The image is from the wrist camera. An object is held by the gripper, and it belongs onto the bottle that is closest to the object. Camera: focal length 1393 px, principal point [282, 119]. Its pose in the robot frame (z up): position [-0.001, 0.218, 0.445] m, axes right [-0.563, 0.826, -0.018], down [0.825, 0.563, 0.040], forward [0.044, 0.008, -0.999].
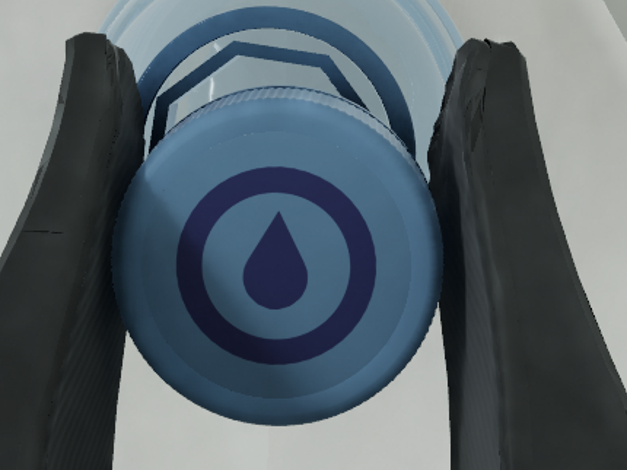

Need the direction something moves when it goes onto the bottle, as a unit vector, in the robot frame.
[0.00, 0.00, -1.00]
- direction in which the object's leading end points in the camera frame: [0.04, -0.09, 1.00]
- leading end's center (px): [281, 240]
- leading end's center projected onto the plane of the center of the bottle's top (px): [282, 236]
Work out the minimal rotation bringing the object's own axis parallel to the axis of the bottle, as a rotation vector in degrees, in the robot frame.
[1, -3, 0]
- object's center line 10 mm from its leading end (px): [277, 259]
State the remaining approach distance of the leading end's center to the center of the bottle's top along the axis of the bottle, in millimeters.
Hard to tell when looking along the axis: roughly 0 to 16 mm. A look from the side would help.
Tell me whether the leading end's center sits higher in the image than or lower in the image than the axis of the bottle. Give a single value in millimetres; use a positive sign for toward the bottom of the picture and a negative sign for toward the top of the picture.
8
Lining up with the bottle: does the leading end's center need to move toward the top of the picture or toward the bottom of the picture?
up
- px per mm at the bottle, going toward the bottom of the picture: 9.8
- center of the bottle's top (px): [263, 162]
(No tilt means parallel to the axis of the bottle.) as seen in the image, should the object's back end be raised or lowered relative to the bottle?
it should be raised.
